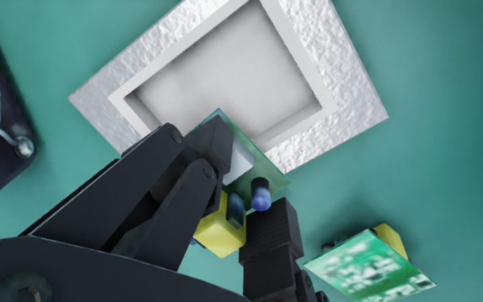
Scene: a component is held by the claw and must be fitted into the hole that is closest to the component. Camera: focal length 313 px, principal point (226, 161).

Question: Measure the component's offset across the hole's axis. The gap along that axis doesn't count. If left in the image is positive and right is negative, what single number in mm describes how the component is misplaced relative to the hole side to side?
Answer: +1 mm

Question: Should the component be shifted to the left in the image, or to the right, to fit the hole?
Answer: It should be shifted to the right.

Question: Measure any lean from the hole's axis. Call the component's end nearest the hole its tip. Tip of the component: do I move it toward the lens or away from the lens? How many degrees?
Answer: Away from the lens, 4°

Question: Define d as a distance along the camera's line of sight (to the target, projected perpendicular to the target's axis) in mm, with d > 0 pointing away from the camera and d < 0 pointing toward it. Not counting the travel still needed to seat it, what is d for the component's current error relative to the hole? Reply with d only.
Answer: 28

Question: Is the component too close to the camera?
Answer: No.

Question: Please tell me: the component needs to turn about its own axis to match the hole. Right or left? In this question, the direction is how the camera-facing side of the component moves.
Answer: right

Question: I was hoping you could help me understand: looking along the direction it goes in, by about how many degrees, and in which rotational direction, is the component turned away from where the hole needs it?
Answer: 7° counterclockwise
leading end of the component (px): (204, 185)
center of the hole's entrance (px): (222, 103)
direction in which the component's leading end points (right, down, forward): [0.06, -0.54, 0.84]
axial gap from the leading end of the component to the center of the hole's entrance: 6 mm
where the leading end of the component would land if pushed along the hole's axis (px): (205, 176)
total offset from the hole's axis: 28 mm
